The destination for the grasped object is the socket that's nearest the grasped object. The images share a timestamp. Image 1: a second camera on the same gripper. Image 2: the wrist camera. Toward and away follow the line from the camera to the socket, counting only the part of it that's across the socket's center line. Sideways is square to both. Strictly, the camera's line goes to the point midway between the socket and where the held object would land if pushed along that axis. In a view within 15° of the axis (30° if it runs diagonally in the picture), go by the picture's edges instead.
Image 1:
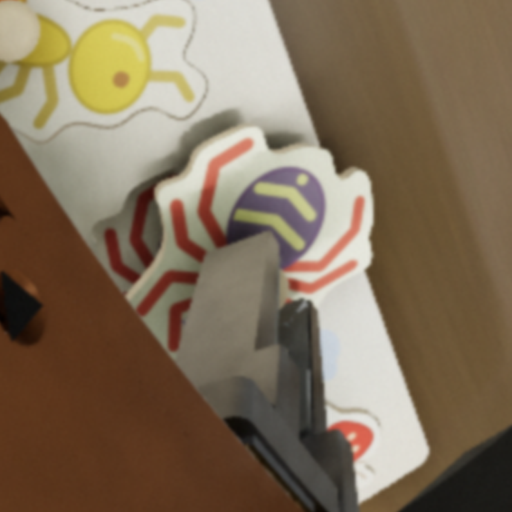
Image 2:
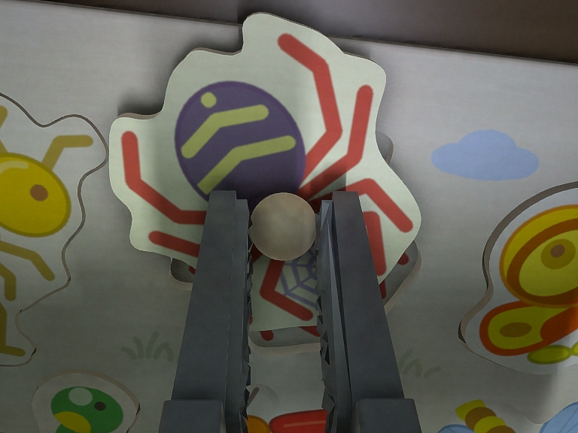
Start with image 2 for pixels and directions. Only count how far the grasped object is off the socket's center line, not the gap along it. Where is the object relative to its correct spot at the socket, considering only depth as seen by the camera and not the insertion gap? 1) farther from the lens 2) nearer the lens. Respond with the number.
2
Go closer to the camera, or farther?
Farther.
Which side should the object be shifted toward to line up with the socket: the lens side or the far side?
the far side
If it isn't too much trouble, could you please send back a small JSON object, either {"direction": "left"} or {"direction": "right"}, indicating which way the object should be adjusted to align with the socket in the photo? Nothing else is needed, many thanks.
{"direction": "right"}
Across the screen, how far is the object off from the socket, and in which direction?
4 mm to the left
